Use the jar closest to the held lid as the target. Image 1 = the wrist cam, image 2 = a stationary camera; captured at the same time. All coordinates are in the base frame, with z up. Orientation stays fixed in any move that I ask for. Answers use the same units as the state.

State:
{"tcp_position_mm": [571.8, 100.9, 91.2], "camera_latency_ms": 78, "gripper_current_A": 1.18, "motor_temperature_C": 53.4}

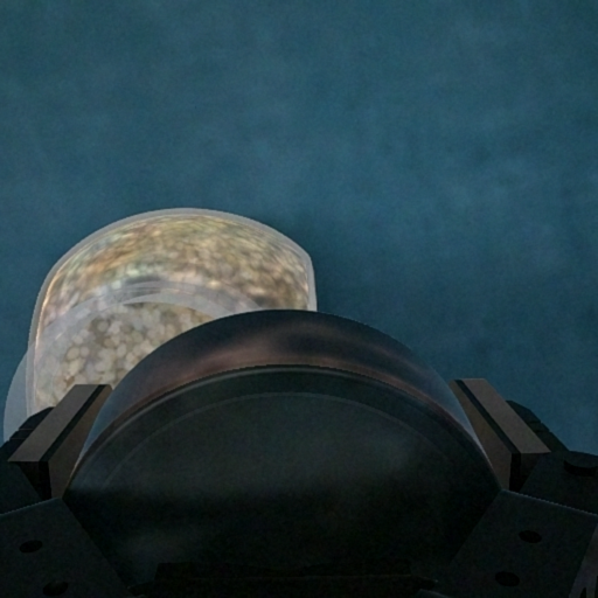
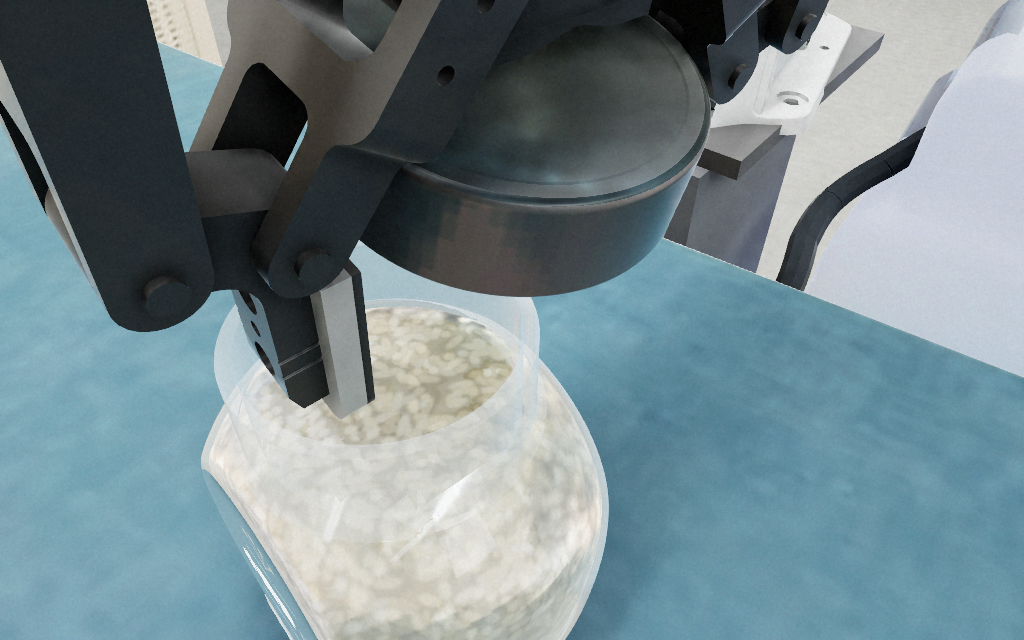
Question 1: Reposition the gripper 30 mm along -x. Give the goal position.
[541.8, 100.9, 91.2]
